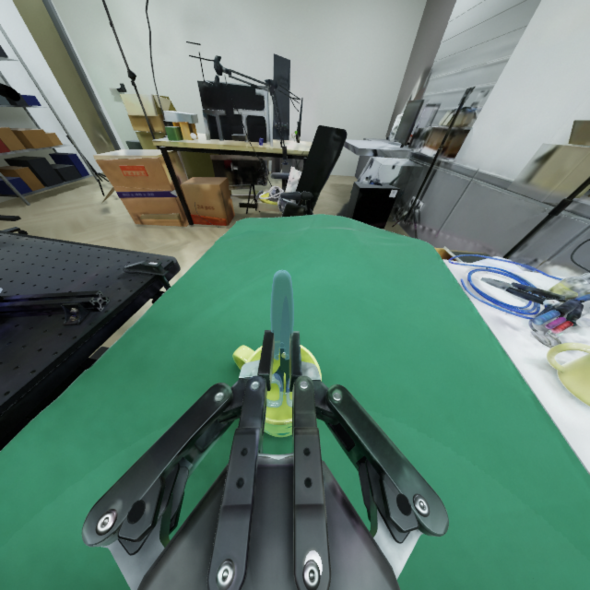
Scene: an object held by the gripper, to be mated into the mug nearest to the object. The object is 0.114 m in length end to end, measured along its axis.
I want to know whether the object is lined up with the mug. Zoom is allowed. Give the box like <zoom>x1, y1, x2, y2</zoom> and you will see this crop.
<zoom>220, 300, 370, 450</zoom>
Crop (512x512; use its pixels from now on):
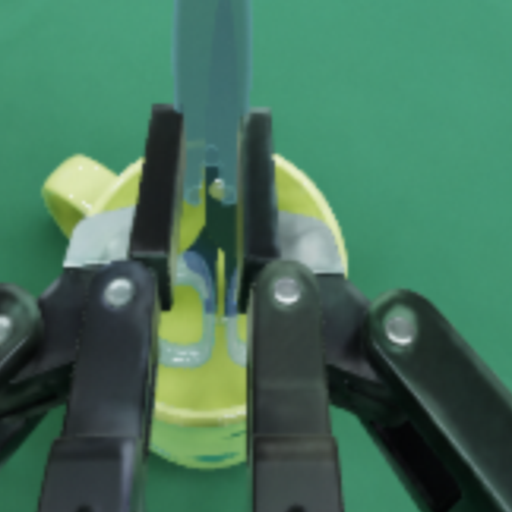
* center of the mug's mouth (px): [210, 258]
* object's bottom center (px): [211, 195]
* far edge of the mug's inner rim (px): [208, 144]
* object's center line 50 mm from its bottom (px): [212, 111]
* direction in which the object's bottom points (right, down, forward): [-0.06, 0.65, 0.76]

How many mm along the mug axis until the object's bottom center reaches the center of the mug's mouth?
Can't tell exactly from this far: roughly 7 to 29 mm. A closer look would settle it.
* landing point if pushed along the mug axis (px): [212, 232]
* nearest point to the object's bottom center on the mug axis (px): [209, 223]

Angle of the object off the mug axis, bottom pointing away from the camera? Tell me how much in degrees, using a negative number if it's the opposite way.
4

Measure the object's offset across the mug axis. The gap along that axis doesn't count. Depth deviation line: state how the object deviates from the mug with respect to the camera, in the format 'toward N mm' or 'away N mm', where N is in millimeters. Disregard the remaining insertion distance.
away 8.1 mm

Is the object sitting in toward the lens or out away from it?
out
